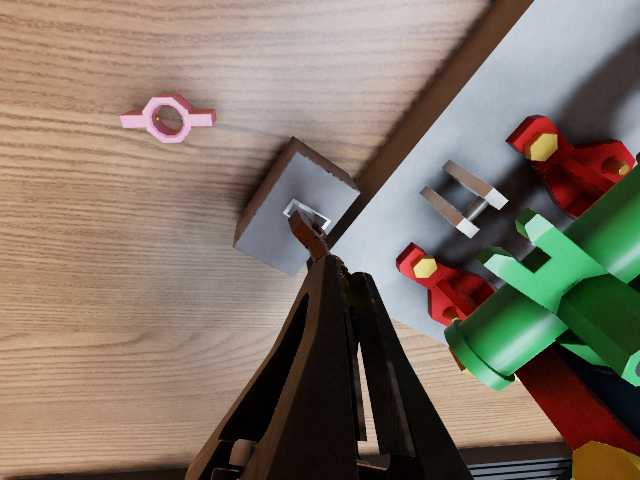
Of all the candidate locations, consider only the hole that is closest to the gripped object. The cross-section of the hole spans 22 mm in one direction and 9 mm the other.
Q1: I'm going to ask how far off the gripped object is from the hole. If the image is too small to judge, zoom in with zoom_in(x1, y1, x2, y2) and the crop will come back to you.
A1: zoom_in(260, 190, 370, 300)
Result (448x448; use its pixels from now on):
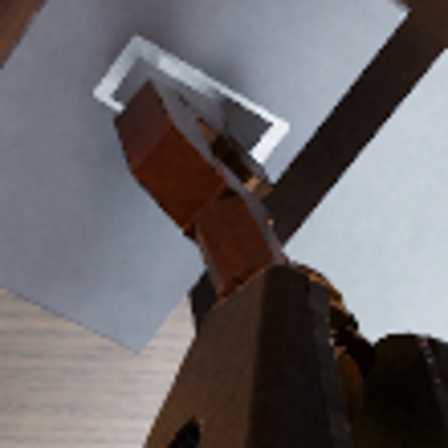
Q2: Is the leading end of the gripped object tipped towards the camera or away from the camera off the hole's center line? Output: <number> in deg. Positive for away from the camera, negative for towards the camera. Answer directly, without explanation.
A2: 6
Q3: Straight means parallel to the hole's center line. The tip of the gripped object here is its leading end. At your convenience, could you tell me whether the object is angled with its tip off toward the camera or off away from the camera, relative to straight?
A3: Away
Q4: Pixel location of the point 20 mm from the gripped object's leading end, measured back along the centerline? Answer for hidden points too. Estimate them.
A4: (209, 186)
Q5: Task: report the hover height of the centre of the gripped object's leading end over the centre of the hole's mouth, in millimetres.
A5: 1.4
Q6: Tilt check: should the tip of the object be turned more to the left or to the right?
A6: right
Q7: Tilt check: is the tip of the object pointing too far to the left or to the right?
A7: left
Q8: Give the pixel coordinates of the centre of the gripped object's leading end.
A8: (182, 131)
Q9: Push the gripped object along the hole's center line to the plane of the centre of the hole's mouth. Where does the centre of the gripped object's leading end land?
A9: (182, 127)
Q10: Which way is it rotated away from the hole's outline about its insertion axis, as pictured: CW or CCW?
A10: CW
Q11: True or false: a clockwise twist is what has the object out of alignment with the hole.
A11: True
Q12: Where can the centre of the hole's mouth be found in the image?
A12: (193, 110)
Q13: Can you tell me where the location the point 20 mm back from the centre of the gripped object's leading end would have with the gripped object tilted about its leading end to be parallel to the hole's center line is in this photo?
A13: (197, 204)
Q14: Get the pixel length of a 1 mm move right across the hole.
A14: 7.2
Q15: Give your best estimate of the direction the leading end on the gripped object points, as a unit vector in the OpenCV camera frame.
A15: [-0.21, -0.39, 0.90]
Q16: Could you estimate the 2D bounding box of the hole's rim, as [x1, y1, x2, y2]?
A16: [108, 46, 274, 170]
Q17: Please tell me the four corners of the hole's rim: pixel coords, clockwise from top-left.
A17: (145, 46), (274, 123), (237, 170), (108, 97)
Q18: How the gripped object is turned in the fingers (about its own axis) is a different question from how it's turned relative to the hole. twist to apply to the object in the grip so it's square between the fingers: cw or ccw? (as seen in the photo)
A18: ccw
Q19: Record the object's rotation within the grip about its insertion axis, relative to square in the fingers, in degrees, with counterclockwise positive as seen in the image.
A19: -15°
